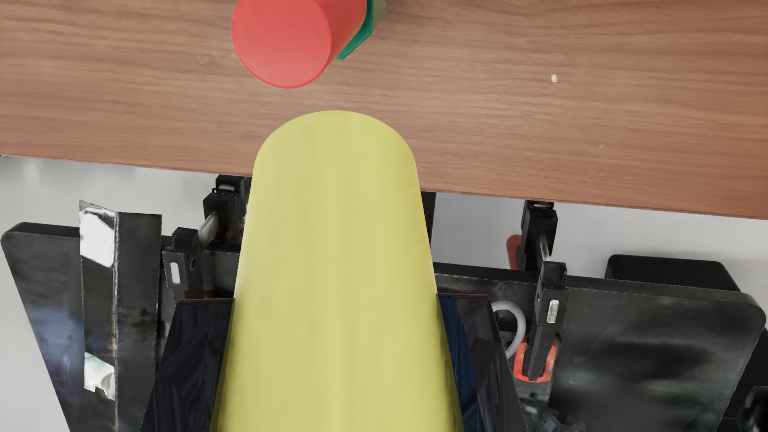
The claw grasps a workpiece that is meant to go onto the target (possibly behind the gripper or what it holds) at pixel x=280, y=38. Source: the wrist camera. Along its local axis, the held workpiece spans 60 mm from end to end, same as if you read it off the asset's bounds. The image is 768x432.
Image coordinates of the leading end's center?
(336, 176)
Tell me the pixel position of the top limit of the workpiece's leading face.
(332, 108)
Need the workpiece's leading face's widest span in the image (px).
162 px
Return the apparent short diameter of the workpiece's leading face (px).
124 px
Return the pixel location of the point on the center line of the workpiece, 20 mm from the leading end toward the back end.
(337, 258)
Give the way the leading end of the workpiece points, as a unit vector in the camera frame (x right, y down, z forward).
[-0.07, -0.70, 0.71]
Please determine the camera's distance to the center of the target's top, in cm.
16.9 cm
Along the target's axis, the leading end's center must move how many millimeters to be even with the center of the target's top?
66 mm
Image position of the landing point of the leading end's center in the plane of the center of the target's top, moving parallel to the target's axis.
(385, 78)
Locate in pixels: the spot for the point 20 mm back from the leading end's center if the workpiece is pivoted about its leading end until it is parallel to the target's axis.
(308, 232)
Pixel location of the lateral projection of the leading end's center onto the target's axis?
(172, 115)
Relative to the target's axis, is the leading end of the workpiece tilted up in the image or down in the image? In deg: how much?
Up, 15°
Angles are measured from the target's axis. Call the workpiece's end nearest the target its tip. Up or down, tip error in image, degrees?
Up 15°
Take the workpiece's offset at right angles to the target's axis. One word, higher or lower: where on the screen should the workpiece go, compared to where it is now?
higher
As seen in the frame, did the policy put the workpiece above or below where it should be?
Below
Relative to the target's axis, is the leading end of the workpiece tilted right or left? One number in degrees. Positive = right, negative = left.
-12
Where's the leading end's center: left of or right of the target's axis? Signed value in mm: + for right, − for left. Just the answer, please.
30
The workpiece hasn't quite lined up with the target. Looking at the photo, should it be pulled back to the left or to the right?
It should be pulled back to the left.
